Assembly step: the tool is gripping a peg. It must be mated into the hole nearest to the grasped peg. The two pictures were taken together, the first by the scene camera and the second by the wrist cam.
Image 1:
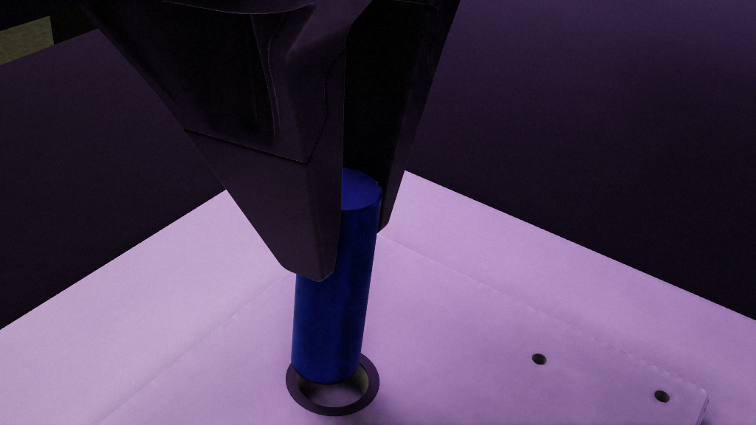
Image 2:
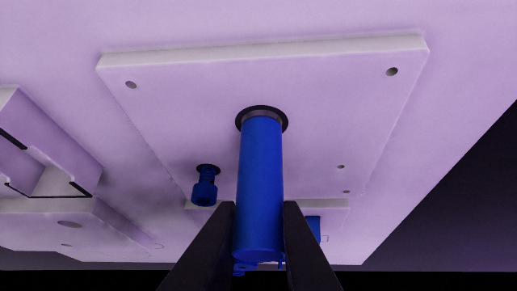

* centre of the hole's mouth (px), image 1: x=332, y=378
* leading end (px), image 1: x=325, y=360
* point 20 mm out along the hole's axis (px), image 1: x=338, y=317
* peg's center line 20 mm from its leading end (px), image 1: x=331, y=297
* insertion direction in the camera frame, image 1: [-0.10, 0.81, 0.58]
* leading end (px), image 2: x=261, y=127
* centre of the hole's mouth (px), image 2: x=261, y=123
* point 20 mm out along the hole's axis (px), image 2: x=260, y=164
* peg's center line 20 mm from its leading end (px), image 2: x=260, y=171
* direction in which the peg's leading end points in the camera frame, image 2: [0.02, -0.82, 0.57]
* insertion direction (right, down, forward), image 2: [0.03, -0.82, 0.57]
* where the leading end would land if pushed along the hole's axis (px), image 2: x=261, y=119
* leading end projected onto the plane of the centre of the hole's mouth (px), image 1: x=324, y=372
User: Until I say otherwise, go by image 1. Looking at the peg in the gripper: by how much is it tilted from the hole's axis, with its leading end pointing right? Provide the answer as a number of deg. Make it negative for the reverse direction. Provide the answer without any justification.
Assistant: -1
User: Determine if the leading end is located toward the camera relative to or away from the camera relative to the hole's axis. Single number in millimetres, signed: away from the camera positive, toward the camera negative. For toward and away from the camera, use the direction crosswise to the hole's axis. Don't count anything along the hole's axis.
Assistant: 1.7
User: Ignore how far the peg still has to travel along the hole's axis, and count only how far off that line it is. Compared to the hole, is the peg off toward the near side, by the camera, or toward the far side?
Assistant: Toward the far side, 1.7 mm.
